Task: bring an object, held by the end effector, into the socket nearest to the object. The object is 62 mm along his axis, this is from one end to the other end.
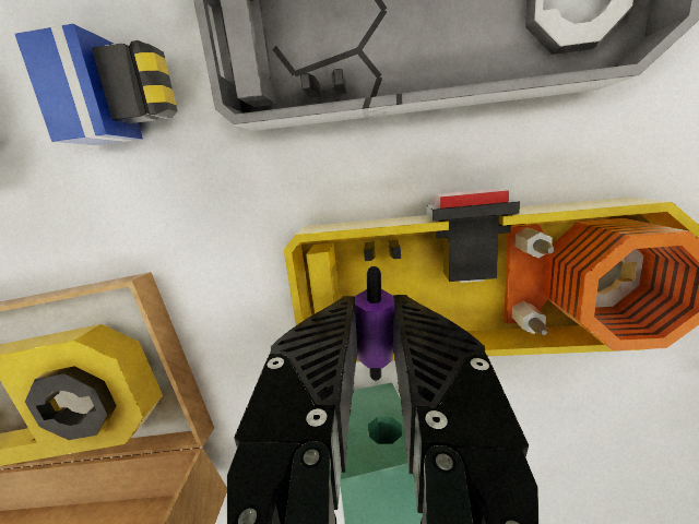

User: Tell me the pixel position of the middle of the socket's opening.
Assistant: (384, 429)
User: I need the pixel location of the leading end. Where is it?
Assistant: (375, 377)
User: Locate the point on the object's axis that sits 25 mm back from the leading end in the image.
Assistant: (375, 339)
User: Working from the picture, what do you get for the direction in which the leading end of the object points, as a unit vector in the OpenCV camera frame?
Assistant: [0.05, 0.88, 0.48]
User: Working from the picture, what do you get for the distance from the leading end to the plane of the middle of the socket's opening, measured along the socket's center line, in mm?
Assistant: 32.1
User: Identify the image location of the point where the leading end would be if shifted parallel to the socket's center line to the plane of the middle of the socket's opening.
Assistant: (380, 430)
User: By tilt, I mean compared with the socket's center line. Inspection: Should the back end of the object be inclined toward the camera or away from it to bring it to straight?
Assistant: The back end should be inclined 12° away from the camera.
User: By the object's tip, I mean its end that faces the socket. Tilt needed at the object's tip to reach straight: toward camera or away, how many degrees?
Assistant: Toward, 12°
